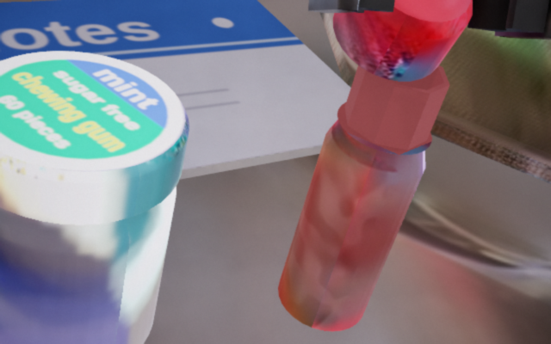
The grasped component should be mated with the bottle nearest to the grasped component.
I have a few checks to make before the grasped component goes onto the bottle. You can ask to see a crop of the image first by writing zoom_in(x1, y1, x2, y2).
zoom_in(200, 0, 480, 280)
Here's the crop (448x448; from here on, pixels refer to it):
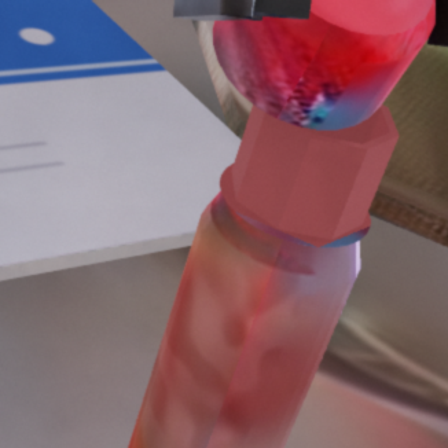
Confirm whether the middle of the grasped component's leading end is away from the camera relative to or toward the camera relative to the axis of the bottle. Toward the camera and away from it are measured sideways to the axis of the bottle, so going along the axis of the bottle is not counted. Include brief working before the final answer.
Lower end at [300, 56], bottle at [328, 108]
Gap along the axis ≈ 8.5 mm
Pushed straight on, it lands at [284, 103]
Its miss has a component of 9.2 px toward the camera
Scale that way ≈ 2.73 px/mm
Offset = 9.2 / 2.73 = 3.4 mm
So: Toward
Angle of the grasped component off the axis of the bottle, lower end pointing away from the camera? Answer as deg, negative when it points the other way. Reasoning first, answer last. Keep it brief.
If it were straight, the grasped component would be seen about 67° from end-on
It's seen about 47° from end-on
Its top leans 67 - 47 = 20° toward the camera, so its lower end points away from the camera
So: 20
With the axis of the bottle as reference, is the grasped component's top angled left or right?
Right
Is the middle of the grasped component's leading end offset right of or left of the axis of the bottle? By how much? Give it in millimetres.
Left, 7.0 mm
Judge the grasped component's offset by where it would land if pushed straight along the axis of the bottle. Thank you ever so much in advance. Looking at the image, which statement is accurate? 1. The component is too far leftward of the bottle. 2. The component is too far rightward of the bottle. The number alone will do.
1
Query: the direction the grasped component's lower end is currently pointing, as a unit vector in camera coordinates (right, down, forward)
[-0.25, 0.50, 0.83]
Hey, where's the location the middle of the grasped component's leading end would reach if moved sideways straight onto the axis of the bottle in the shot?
[346, 62]
